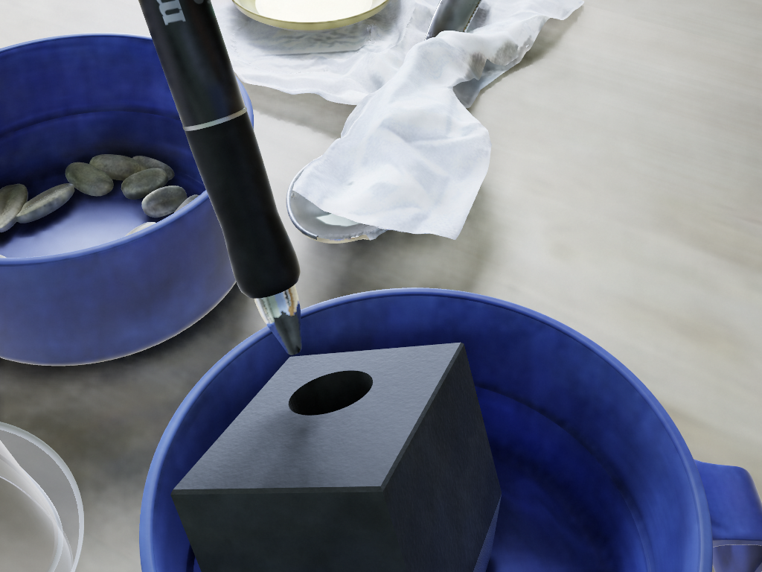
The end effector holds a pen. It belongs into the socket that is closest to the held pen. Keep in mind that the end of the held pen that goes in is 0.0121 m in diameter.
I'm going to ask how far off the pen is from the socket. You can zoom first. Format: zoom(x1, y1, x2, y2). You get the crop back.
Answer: zoom(70, 90, 480, 500)
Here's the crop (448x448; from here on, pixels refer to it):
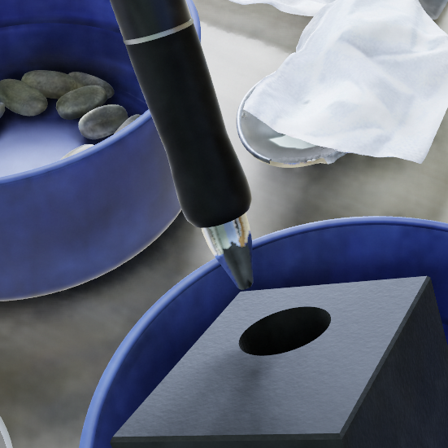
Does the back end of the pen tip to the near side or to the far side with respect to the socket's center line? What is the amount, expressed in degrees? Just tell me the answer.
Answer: near side, 1 degree
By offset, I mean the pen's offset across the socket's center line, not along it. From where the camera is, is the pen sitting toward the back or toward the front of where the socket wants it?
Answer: back
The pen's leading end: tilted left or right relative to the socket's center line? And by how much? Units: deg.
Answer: right, 1 degree
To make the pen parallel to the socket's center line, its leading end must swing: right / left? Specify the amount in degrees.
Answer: left, 1 degree
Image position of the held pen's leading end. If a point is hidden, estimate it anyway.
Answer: (245, 286)
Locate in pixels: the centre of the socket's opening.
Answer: (284, 330)
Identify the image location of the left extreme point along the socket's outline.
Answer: (238, 345)
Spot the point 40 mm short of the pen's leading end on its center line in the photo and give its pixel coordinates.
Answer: (171, 69)
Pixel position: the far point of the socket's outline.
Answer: (278, 311)
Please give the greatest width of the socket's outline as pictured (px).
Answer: 96 px
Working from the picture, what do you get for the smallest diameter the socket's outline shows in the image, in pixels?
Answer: 41 px
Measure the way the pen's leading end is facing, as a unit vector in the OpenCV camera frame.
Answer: [0.27, 0.90, 0.35]
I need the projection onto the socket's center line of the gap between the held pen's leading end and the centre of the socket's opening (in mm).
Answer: 9.8 mm
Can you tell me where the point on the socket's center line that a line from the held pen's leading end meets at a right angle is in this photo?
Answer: (269, 281)
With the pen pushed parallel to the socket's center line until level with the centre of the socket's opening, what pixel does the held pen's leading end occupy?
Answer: (261, 334)
